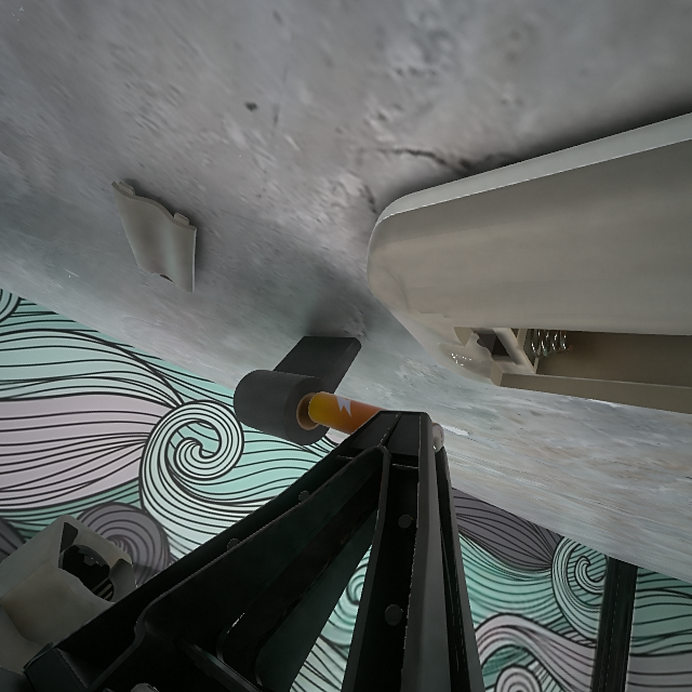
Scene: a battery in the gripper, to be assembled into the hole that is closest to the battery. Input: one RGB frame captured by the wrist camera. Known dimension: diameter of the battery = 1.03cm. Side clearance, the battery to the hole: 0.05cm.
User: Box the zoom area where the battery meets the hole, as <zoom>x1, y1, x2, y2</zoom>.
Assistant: <zoom>270, 320, 390, 440</zoom>
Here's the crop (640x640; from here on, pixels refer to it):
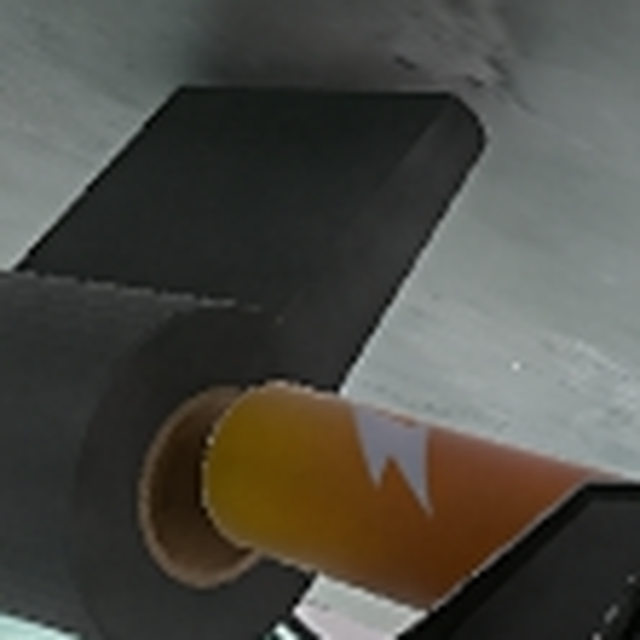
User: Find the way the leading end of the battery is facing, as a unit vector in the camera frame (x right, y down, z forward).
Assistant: [-0.72, -0.10, 0.69]
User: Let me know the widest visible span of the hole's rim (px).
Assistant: 177
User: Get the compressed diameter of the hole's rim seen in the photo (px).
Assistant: 129
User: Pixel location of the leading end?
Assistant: (258, 462)
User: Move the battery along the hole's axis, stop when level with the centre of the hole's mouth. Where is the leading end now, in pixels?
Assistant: (195, 447)
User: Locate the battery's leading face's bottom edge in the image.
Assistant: (235, 543)
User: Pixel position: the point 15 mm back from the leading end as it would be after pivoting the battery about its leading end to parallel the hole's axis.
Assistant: (434, 502)
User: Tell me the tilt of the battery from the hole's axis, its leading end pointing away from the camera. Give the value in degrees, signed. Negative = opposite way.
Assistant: -2
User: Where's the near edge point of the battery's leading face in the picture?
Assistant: (199, 447)
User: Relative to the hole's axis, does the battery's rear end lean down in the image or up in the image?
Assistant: down
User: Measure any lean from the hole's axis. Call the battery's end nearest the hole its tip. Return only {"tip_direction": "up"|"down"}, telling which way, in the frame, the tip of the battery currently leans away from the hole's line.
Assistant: {"tip_direction": "up"}
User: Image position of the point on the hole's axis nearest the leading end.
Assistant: (281, 502)
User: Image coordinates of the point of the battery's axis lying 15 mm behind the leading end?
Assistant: (435, 519)
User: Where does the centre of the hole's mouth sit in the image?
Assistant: (218, 486)
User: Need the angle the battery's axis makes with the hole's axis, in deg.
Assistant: 4
